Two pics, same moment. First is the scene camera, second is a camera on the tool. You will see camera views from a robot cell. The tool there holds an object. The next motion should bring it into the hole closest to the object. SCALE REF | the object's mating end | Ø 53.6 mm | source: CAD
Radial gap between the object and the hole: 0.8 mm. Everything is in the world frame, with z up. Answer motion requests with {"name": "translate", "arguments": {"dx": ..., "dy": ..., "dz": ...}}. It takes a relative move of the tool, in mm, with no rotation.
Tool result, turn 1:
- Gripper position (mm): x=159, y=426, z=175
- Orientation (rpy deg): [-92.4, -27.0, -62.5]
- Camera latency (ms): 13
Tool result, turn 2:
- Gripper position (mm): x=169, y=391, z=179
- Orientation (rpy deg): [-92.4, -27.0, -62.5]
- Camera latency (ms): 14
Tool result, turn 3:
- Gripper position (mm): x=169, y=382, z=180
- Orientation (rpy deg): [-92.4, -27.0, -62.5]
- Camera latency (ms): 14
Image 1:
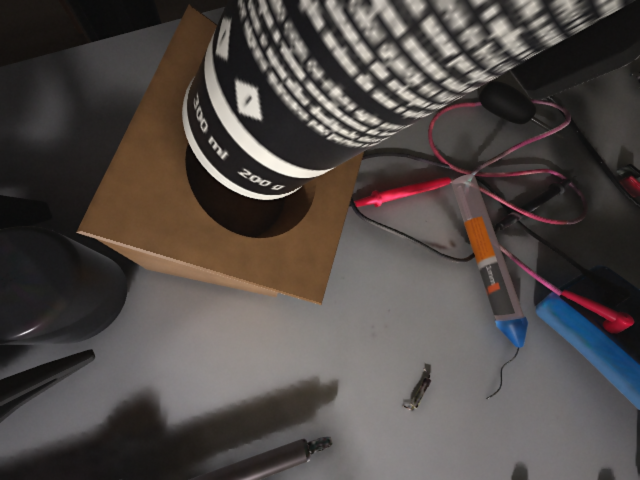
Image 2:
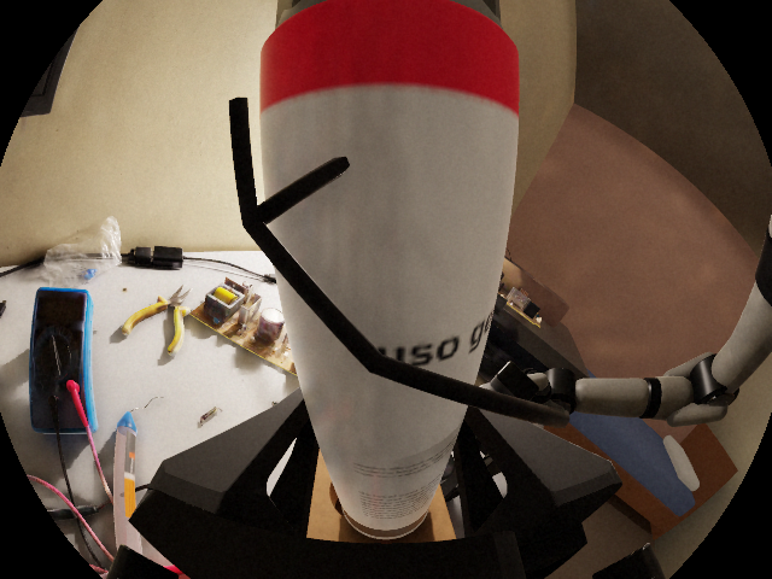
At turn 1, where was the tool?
x=159, y=426, z=175
